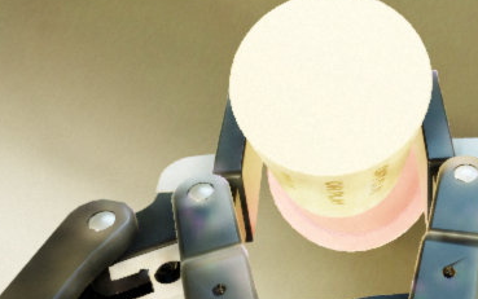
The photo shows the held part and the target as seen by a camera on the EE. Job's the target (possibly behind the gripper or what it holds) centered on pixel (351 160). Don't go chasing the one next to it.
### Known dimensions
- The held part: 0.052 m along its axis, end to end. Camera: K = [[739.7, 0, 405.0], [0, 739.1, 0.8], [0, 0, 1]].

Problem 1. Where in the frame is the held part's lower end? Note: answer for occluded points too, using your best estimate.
(339, 152)

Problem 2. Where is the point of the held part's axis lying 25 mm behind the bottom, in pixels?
(336, 120)

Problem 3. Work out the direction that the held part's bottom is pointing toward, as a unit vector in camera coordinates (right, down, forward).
[-0.04, 0.51, 0.86]

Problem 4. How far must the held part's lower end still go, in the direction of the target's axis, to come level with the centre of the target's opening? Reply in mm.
Hard to tell when looking along the axis: roughly 12 to 37 mm. A side view would settle it.

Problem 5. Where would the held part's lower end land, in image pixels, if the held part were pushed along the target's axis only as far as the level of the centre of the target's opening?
(347, 167)

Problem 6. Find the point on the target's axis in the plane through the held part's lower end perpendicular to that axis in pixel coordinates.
(344, 144)

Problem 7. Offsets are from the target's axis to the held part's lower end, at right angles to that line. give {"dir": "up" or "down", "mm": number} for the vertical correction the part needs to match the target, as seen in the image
{"dir": "up", "mm": 2.3}

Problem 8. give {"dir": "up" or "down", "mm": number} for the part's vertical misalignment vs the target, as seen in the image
{"dir": "down", "mm": 2.3}

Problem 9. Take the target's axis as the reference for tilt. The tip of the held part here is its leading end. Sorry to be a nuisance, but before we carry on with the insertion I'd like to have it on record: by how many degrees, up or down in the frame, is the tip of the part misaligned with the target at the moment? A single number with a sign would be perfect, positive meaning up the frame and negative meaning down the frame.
-7.1°

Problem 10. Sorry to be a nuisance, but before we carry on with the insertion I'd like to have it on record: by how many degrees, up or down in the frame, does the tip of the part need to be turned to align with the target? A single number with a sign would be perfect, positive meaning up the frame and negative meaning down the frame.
+7.1°
